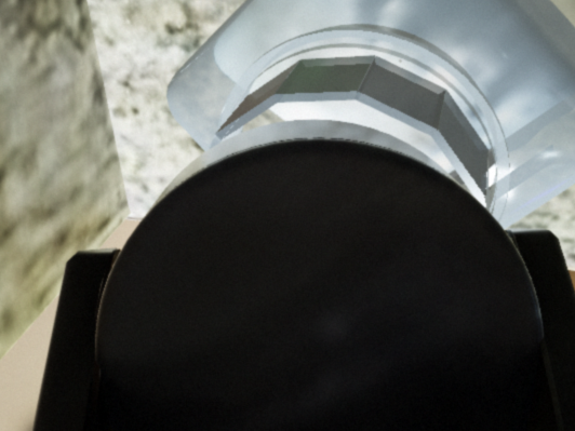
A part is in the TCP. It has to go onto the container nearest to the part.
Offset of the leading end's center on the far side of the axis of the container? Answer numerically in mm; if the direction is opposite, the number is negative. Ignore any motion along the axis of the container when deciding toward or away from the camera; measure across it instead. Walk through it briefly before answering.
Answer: Leading end at (312, 304), container at (333, 228)
Gap along the axis ≈ 15.1 mm
Pushed straight on, it lands at (334, 247)
Its miss has a component of 17.0 px away from the camera
Scale that way ≈ 4.86 px/mm
Offset = 17.0 / 4.86 = 3.5 mm
Answer: 3.5
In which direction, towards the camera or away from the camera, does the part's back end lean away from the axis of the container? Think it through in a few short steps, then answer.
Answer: Leading end at (312, 304)
10 mm back along its center line: (315, 332)
If it were straight, that would be at (294, 351)
The difference has a component of 20.1 px towards the camera
At about 5.33 px/mm, that's 20.1 / 5.33 = 3.8 mm
Its back end leans asin(3.8 / 10) = 22° that way, so its leading end points away from the camera
Answer: towards
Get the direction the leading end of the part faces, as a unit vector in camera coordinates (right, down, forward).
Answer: [0.01, -0.19, 0.98]
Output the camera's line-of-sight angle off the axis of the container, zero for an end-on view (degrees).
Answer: 36
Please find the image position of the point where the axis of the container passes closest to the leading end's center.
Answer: (310, 284)
